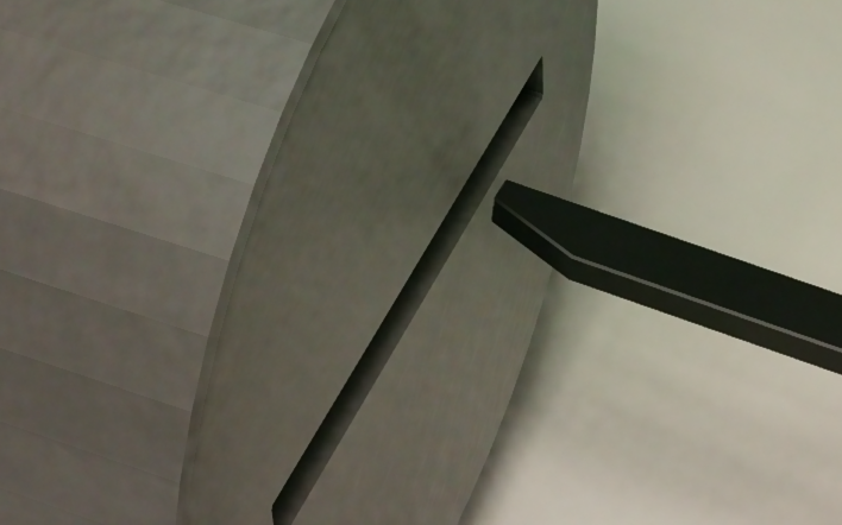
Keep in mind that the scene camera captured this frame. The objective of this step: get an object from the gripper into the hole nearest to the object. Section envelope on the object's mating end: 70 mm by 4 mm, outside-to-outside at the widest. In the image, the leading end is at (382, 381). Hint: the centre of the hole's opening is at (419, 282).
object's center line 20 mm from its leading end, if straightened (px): (551, 436)
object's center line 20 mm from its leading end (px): (551, 443)
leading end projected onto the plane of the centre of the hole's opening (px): (357, 373)

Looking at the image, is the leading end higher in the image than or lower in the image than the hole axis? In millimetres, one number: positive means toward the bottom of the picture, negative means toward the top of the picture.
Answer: 11.7

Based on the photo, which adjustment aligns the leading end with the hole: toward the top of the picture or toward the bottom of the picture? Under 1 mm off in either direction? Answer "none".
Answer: up
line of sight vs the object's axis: 76°

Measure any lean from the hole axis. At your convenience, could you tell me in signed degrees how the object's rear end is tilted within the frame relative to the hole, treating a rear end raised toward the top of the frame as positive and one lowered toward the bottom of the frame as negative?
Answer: -2°

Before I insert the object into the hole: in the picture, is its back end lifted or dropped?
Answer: Dropped
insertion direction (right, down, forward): [-0.93, -0.26, 0.26]

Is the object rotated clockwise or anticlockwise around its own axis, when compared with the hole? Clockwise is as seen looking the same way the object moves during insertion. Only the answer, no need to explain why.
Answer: clockwise
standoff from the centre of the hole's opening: 3.0 mm

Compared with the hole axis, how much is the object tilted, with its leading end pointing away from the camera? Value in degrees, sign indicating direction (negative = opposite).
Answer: -3
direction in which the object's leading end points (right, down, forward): [-0.93, -0.31, 0.21]

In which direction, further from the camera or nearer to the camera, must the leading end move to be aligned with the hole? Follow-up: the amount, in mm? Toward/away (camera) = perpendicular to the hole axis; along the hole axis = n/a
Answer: 11.4 mm further
